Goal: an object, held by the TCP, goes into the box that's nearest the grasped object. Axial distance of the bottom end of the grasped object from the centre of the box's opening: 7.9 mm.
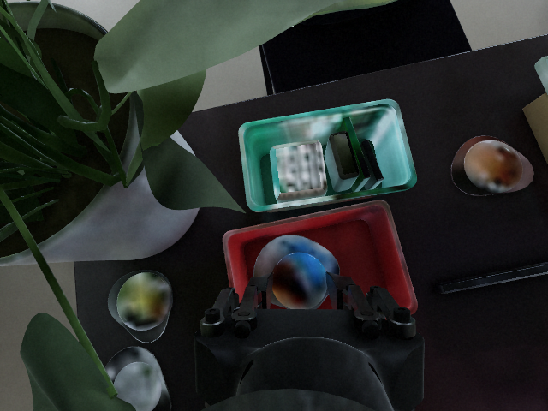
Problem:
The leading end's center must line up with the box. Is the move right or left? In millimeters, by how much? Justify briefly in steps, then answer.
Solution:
Leading end at (296,272), box at (315,270)
Gap along the axis ≈ 7.9 mm
Pushed straight in, it lands at (296,271)
Its miss has a component of 19.3 px left
Scale that way ≈ 1.21 px/mm
Offset = 19.3 / 1.21 = 16.0 mm
Final answer: 16.0 mm right
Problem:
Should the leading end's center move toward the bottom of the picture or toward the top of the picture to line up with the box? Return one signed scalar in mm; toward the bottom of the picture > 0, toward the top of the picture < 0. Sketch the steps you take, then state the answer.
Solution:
Leading end at (296,272), box at (315,270)
Gap along the axis ≈ 7.9 mm
Pushed straight in, it lands at (296,271)
Its miss has a component of 1.3 px toward the bottom of the picture
Scale that way ≈ 1.23 px/mm
Offset = 1.3 / 1.23 = 1.1 mm
Final answer: -1.1
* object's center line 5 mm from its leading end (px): (296,272)
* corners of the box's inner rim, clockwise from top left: (225,235), (384,202), (415,309), (242,342)
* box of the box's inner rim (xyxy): [225, 202, 415, 342]
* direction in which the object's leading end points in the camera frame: [0.07, 0.20, 0.98]
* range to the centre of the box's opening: 25.2 cm
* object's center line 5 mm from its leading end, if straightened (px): (296,272)
